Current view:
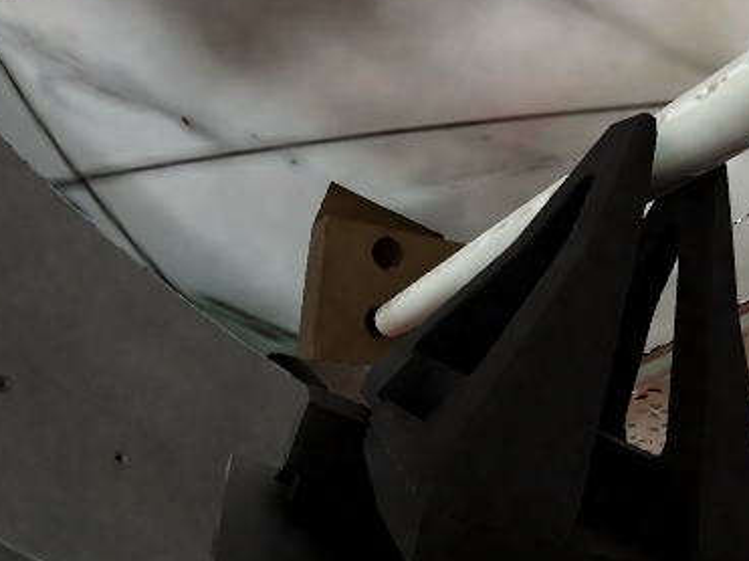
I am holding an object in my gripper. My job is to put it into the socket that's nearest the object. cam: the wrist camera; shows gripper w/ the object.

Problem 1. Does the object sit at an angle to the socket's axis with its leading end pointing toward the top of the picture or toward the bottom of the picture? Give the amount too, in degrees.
Down, 8°

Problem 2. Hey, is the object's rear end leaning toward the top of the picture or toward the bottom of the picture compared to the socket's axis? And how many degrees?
Up, 8°

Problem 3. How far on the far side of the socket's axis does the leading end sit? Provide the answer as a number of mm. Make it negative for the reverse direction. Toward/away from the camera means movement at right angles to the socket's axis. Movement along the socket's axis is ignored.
0

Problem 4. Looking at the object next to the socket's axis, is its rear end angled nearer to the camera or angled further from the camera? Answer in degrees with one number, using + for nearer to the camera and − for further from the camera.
3
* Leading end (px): (390, 320)
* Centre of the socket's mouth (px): (380, 322)
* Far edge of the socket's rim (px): (396, 320)
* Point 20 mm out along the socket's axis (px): (395, 320)
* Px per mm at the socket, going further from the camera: 1.9

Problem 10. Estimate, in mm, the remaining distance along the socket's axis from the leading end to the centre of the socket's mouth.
Can't tell exactly from this far: roughly 11 to 43 mm. A closer look would settle it.
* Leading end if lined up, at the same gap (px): (391, 321)
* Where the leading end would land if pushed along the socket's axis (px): (379, 321)
